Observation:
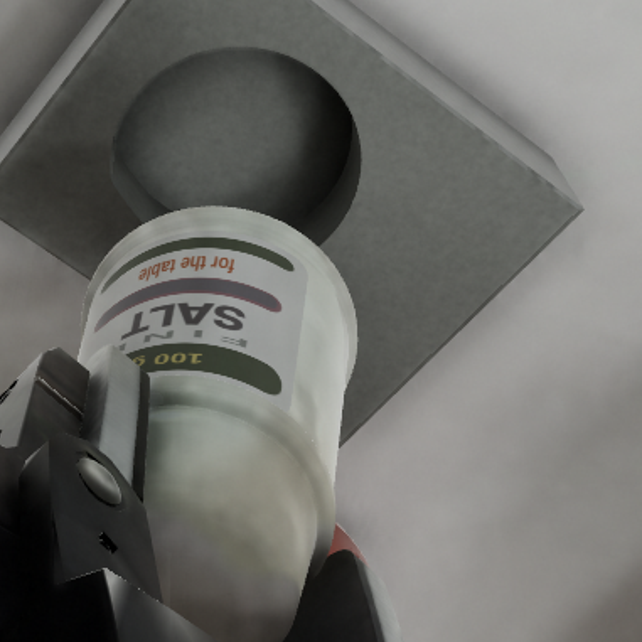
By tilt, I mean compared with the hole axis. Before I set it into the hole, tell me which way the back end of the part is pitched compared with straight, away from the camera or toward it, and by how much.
Toward the camera by 2°
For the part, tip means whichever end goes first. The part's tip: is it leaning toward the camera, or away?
away
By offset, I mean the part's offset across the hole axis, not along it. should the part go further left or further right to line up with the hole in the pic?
further right
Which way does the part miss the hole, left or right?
left
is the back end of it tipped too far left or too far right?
left
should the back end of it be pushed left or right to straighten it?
right
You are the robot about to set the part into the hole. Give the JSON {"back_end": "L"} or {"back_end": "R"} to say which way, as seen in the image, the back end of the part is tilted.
{"back_end": "L"}
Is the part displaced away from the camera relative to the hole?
Yes
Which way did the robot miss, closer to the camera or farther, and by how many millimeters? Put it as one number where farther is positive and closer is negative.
+14.3 mm
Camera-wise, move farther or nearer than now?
Nearer
